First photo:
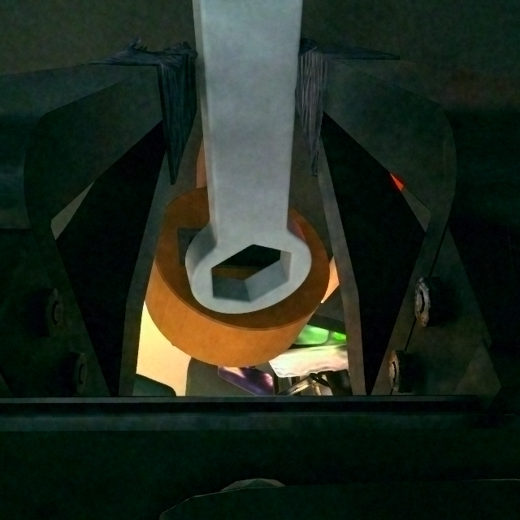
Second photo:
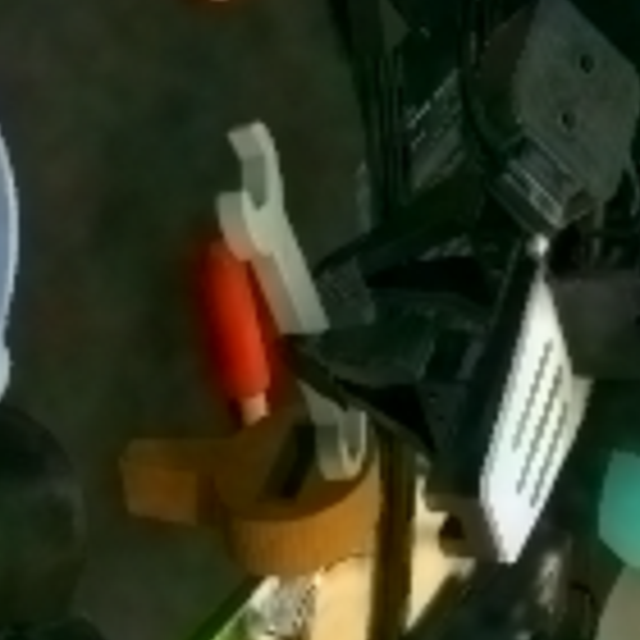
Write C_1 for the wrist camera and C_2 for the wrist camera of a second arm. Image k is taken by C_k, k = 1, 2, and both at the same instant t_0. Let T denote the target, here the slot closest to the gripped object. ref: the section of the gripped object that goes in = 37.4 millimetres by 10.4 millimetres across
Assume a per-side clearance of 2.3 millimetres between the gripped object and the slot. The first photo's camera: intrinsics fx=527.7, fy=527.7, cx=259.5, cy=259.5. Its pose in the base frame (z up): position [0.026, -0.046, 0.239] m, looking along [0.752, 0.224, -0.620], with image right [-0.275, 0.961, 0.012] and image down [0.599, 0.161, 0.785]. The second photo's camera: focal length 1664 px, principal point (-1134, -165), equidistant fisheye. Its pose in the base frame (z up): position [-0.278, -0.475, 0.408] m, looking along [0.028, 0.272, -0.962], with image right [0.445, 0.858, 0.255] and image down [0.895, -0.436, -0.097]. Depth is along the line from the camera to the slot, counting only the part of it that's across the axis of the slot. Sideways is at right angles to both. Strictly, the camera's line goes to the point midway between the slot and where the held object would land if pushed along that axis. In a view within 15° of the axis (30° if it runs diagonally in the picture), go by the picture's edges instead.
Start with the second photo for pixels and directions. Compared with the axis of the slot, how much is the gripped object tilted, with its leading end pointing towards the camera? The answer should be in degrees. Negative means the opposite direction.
-13
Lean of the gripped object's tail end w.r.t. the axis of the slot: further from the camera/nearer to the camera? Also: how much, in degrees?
Nearer, 13 degrees
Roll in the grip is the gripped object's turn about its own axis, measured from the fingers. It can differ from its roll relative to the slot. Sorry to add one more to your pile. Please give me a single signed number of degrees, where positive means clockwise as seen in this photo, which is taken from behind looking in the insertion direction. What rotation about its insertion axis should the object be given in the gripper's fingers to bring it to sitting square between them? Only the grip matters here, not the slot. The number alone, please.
15
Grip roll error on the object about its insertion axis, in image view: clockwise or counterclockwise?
counterclockwise
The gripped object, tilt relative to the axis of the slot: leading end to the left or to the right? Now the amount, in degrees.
Right, 10 degrees
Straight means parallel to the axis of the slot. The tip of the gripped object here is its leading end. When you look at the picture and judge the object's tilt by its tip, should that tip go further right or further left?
The tip should go further left.
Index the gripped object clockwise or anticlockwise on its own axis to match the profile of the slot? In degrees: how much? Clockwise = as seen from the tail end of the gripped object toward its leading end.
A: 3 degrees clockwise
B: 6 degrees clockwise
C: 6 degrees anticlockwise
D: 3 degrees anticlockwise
B
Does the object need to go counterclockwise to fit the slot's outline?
No
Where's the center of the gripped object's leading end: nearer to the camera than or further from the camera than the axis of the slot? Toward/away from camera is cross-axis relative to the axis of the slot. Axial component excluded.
Nearer
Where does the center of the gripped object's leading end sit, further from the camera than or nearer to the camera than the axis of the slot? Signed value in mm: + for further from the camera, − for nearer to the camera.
-14.2
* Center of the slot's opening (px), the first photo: (244, 249)
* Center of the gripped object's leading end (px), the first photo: (249, 300)
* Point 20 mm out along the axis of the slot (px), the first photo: (259, 214)
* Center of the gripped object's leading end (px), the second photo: (351, 455)
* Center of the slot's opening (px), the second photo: (294, 460)
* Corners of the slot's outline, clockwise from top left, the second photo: (294, 423), (327, 424), (294, 498), (259, 496)
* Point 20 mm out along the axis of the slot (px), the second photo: (289, 419)
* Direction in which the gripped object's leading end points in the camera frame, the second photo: [0.67, 0.74, 0.07]
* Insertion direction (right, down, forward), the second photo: [0.45, 0.89, 0.03]
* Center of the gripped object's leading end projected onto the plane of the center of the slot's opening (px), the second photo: (353, 469)
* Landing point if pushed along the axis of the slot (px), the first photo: (244, 311)
